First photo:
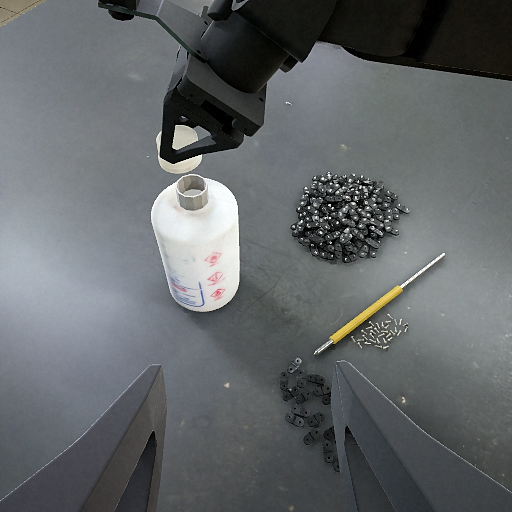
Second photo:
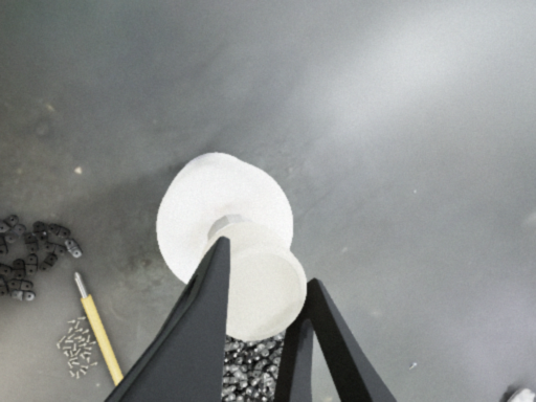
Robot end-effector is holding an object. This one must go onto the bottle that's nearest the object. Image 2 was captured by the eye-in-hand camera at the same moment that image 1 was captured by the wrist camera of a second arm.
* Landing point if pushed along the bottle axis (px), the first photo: x=185, y=188
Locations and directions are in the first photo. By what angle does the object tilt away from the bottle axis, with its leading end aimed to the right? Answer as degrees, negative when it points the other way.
0.9
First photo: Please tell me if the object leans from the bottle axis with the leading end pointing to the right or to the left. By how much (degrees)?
0.9° right
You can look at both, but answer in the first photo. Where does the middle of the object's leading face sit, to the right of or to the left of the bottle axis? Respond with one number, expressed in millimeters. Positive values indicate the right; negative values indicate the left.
-6.8
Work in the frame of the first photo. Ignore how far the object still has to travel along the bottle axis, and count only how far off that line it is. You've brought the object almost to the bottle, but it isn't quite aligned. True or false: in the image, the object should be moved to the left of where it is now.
False
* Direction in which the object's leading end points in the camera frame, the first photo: [-0.01, 0.59, 0.81]
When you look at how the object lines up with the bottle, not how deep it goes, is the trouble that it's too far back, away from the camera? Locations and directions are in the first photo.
No
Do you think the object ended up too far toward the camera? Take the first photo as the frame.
Yes
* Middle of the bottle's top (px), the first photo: x=191, y=185
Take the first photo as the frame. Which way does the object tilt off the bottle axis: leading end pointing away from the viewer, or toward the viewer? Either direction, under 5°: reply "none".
none
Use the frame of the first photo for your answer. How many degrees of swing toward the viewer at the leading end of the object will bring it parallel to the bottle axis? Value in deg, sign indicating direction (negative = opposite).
-0.9
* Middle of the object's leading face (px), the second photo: x=245, y=267
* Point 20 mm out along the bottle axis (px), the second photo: x=243, y=264
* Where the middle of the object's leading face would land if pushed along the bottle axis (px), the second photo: x=234, y=237
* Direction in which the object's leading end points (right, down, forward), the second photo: [-0.25, -0.18, 0.95]
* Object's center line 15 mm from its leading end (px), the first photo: x=178, y=146
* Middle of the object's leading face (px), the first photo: x=180, y=159
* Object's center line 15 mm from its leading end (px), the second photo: x=252, y=282
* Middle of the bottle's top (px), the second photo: x=237, y=250
